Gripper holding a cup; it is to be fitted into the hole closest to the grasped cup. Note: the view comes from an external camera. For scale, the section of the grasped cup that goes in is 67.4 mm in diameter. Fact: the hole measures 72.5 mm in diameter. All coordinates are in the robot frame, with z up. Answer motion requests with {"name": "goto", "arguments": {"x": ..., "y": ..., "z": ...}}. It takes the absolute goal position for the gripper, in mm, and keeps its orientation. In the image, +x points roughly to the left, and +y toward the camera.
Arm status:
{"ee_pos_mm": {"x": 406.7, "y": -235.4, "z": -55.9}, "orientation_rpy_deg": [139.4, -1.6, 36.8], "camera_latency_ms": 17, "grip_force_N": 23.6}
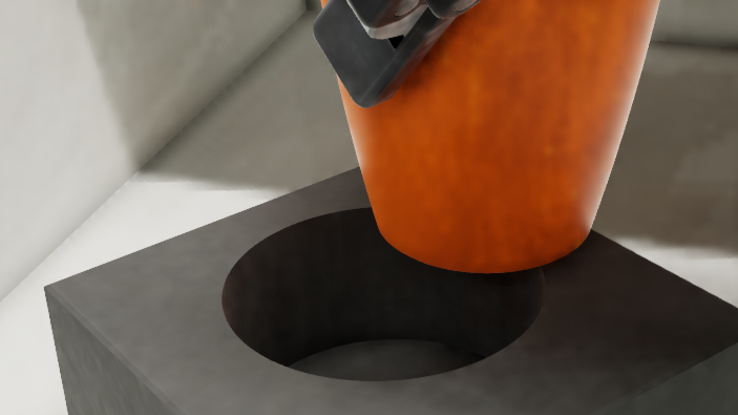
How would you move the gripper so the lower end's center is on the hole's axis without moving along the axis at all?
{"name": "goto", "arguments": {"x": 432.4, "y": -214.2, "z": -55.9}}
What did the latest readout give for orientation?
[139.4, -1.6, 36.8]
